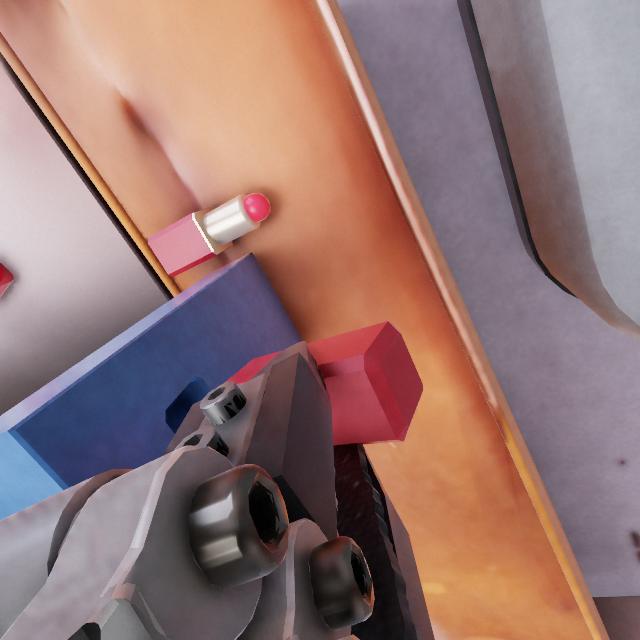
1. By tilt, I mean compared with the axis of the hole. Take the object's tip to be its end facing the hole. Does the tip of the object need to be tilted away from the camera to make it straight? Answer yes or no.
no
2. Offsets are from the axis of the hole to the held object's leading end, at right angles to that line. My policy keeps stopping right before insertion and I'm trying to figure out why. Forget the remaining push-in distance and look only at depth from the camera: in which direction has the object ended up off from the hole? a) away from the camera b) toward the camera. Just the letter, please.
b
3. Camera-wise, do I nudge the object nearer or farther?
farther
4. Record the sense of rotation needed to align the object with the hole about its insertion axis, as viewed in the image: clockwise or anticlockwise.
anticlockwise
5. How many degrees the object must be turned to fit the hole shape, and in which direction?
7° counterclockwise
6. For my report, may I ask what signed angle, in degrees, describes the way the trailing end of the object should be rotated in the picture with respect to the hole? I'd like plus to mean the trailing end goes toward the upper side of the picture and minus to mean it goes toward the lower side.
+5°
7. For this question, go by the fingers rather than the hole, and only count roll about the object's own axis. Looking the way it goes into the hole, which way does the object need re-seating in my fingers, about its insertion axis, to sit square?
Counterclockwise
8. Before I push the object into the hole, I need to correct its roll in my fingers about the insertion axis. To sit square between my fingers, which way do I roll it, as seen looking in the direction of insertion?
Counterclockwise
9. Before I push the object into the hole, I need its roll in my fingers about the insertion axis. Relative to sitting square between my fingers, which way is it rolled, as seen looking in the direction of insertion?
Clockwise
